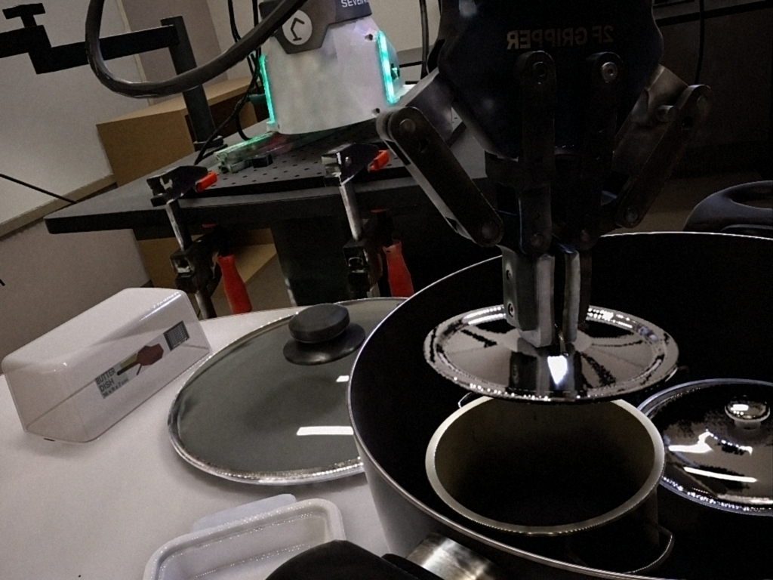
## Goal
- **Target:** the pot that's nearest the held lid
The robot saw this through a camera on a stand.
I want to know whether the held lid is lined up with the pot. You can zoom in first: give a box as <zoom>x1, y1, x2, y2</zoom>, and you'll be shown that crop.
<zoom>313, 120, 773, 580</zoom>
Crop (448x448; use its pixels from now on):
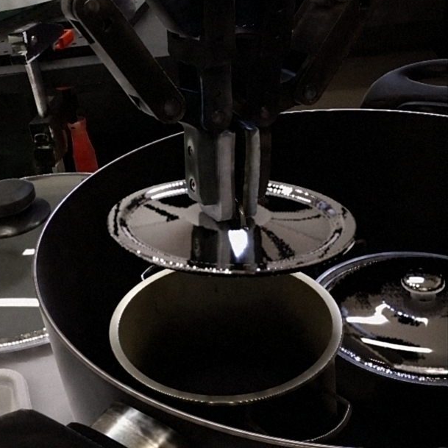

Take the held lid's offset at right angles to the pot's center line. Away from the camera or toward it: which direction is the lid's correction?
Toward the camera.

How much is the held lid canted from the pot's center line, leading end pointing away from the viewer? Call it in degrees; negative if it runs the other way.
-7

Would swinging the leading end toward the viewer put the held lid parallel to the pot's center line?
No

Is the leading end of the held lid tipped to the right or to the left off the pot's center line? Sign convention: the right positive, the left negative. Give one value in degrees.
-6

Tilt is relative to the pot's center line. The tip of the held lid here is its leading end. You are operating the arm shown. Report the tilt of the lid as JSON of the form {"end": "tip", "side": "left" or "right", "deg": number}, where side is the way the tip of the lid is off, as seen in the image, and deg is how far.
{"end": "tip", "side": "left", "deg": 6}

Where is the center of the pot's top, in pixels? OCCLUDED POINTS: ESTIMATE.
[220, 318]

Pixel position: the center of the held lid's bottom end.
[226, 222]

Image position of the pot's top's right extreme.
[341, 310]

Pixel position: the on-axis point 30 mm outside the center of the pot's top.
[213, 259]

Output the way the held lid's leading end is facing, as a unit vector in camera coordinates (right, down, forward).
[0.07, 0.95, 0.30]

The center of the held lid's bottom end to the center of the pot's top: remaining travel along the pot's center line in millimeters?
41.3 mm

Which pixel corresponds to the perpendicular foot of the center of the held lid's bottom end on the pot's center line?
[210, 236]

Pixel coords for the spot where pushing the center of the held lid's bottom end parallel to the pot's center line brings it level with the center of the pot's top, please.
[236, 304]
